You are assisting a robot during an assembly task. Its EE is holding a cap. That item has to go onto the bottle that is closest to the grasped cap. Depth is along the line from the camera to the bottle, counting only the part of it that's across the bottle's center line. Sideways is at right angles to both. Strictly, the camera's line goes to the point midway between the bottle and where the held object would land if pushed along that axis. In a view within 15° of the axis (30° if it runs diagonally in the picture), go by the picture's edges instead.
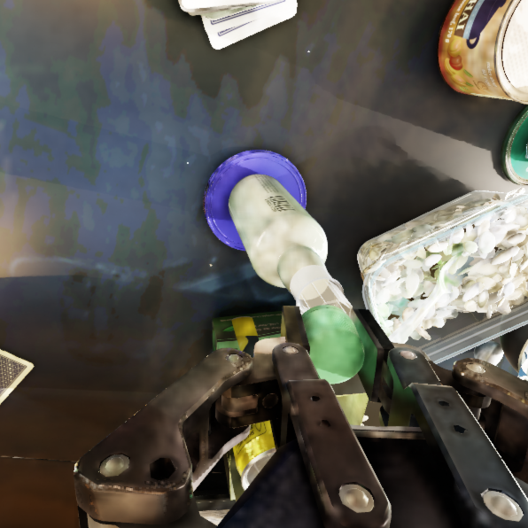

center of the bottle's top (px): [332, 317]
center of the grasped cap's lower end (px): [323, 330]
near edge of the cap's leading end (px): [310, 307]
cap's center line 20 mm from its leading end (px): [332, 356]
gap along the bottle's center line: 0.0072 m
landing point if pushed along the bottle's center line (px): [317, 320]
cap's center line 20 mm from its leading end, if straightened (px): [343, 362]
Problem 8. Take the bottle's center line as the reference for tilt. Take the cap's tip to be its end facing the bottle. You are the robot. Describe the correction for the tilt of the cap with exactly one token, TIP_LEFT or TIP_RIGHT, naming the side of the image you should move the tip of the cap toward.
TIP_LEFT
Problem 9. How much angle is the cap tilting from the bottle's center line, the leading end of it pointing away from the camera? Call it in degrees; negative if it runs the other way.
+15
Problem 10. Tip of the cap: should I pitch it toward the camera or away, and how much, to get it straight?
Toward, 15°
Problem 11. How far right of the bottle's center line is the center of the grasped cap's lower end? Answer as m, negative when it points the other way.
-0.0063
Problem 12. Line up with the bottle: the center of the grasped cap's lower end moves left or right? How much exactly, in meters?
right, 0.0063 m
